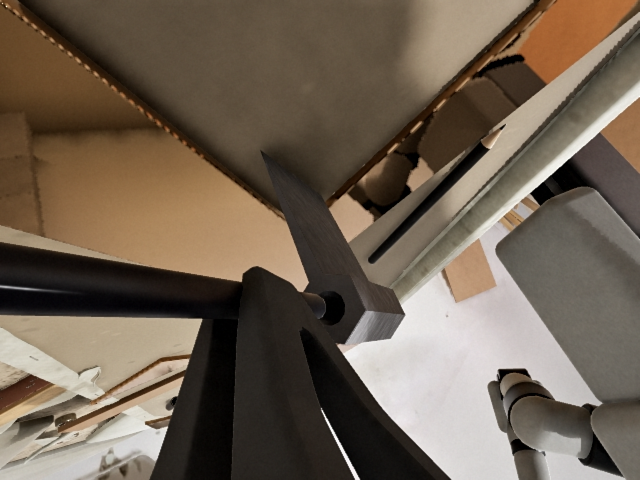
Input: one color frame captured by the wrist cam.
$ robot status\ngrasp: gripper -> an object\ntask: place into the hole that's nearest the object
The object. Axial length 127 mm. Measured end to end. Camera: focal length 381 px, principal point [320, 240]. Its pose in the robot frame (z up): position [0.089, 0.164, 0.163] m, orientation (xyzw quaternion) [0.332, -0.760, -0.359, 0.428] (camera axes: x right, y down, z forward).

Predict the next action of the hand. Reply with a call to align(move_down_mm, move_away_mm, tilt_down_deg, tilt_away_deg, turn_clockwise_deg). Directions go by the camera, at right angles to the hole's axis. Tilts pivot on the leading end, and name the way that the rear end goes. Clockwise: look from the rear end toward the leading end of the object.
align(-0.3, 2.9, 0, 0, 0)

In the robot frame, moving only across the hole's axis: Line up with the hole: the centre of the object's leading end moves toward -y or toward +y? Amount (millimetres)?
+y, 2.3 mm

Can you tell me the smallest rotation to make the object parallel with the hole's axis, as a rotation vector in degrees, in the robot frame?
[0, 0, 0]

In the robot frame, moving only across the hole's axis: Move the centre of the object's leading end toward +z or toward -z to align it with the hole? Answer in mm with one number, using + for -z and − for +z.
+1.8

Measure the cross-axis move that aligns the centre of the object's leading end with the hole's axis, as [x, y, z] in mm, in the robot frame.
[0.0, 2.3, -1.8]

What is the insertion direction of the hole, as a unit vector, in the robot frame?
[-1.00, 0.00, 0.00]

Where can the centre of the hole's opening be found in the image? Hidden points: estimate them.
[328, 307]

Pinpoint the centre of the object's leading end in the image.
[316, 307]

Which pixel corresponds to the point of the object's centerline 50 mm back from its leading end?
[189, 296]

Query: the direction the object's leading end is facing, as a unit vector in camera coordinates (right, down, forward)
[0.41, 0.20, 0.89]

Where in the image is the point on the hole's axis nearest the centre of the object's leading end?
[307, 305]

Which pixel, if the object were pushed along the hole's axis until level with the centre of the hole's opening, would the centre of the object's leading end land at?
[336, 309]

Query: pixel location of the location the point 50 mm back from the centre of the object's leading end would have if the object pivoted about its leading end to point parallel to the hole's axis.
[189, 295]
